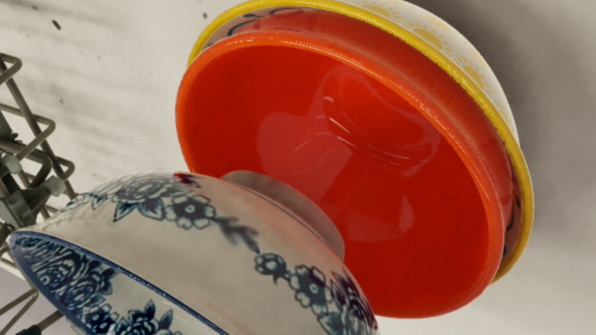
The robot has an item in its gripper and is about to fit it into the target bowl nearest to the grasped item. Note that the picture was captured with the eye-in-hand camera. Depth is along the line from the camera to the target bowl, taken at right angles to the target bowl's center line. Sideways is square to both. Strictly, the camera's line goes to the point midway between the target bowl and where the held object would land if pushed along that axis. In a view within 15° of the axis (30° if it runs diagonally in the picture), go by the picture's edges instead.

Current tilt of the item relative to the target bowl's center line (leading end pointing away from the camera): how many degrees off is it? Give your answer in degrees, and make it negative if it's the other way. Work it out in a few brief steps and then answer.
If it were straight, the item would be seen about 58° from end-on
It's seen about 65° from end-on
Its tail end leans 65 - 58 = 7° away from the camera, so its leading end points toward the camera
=> -7
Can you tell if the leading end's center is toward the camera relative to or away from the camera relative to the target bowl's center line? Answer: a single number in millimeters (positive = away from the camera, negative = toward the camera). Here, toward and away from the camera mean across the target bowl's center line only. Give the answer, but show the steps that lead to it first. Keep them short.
Leading end at (282, 217), target bowl at (318, 193)
Gap along the axis ≈ 4.2 mm
Pushed straight in, it lands at (288, 209)
Its miss has a component of 30.7 px away from the camera
Scale that way ≈ 1.76 px/mm
Offset = 30.7 / 1.76 = 17.4 mm
=> 17.4
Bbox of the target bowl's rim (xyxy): [181, 46, 486, 309]
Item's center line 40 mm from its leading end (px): (214, 319)
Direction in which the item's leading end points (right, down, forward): [0.50, -0.71, 0.49]
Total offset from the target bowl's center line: 18.1 mm
